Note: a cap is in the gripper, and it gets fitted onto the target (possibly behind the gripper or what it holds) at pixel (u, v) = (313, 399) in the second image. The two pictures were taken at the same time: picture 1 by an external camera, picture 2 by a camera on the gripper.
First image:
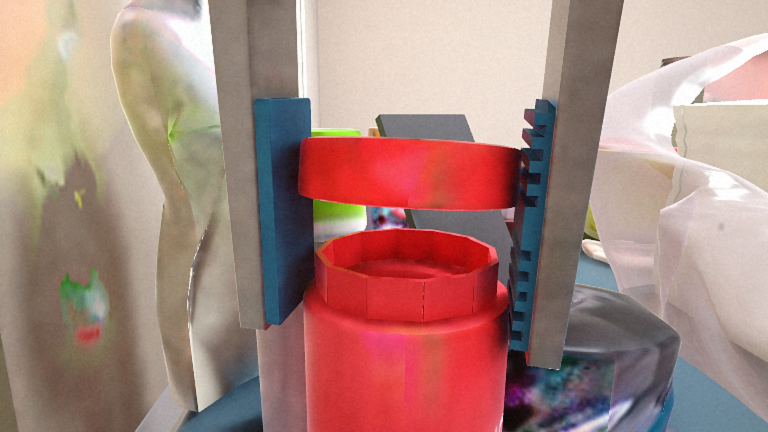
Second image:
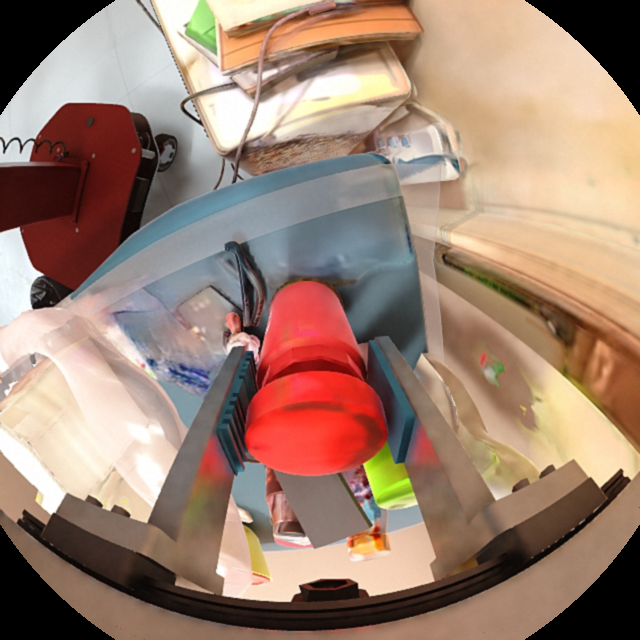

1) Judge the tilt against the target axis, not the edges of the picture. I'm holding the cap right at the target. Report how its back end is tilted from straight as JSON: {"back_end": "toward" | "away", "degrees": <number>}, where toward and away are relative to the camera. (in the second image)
{"back_end": "away", "degrees": 6}

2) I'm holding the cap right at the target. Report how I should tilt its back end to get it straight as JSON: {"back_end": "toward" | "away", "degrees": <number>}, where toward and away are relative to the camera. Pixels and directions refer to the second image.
{"back_end": "toward", "degrees": 6}

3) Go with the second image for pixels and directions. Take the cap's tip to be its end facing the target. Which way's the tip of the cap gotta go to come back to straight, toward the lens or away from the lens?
Away

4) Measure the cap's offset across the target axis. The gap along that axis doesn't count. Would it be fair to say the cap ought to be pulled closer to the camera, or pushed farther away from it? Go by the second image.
pushed

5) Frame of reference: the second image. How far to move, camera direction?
1.7 mm away from the camera.
